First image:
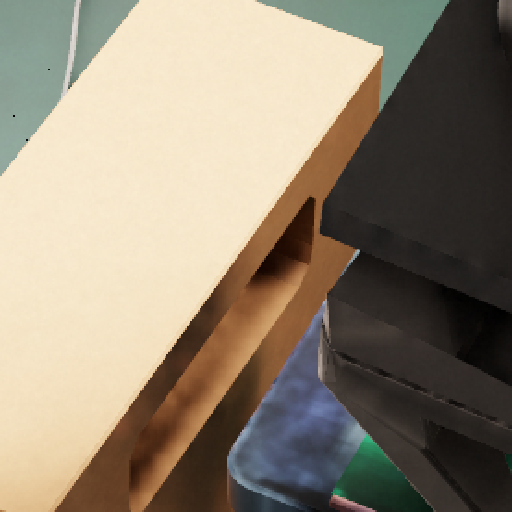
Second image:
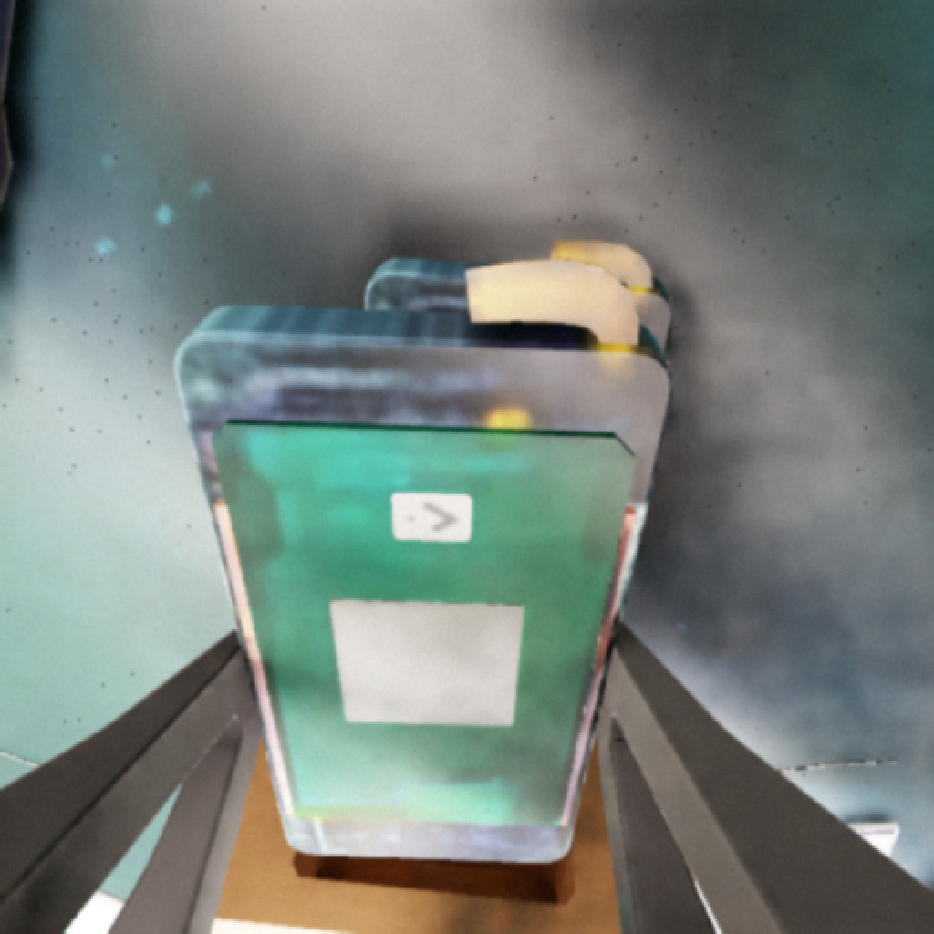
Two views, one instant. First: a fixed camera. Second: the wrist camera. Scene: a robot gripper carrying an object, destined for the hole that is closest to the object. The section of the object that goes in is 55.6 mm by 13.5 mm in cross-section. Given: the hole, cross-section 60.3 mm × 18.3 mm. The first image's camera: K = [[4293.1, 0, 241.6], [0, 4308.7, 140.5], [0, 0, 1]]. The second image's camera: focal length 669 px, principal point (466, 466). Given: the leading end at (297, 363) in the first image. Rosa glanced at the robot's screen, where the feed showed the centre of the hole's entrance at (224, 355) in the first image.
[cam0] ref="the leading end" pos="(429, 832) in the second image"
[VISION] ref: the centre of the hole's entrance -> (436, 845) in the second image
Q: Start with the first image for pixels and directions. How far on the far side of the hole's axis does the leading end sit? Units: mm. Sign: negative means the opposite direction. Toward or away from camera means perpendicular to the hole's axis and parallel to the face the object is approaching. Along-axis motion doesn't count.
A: -1.6
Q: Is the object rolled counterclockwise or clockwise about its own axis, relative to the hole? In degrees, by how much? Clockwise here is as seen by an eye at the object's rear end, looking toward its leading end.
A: counterclockwise, 3.3°
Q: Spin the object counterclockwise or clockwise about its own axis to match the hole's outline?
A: clockwise
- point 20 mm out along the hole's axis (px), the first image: (344, 402)
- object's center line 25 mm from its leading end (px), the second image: (429, 762)
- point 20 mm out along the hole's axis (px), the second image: (437, 796)
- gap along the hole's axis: 11.6 mm
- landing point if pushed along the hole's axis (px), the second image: (429, 859)
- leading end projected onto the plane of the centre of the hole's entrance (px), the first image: (228, 336)
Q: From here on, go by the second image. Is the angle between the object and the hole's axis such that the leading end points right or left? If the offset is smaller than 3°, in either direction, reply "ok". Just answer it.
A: ok
